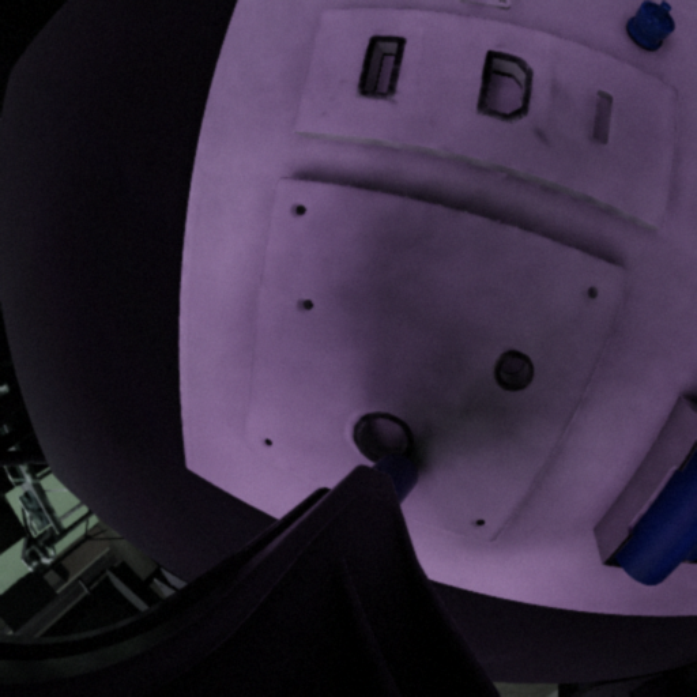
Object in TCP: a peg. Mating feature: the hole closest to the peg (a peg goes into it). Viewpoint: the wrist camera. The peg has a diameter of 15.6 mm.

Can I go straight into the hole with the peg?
No. Tilt the peg's back end 13° right and 8° away from the camera, pivoting on its leading end. Move the peg 9.2 mm left and 9.1 mm towards the camera. Then slide it straight in.
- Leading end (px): (398, 473)
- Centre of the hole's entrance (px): (383, 439)
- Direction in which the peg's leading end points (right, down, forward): [0.50, -0.09, 0.86]
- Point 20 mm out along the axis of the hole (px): (366, 474)
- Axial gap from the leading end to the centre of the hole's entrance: 2.7 mm
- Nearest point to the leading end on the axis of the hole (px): (381, 444)
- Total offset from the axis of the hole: 13.0 mm
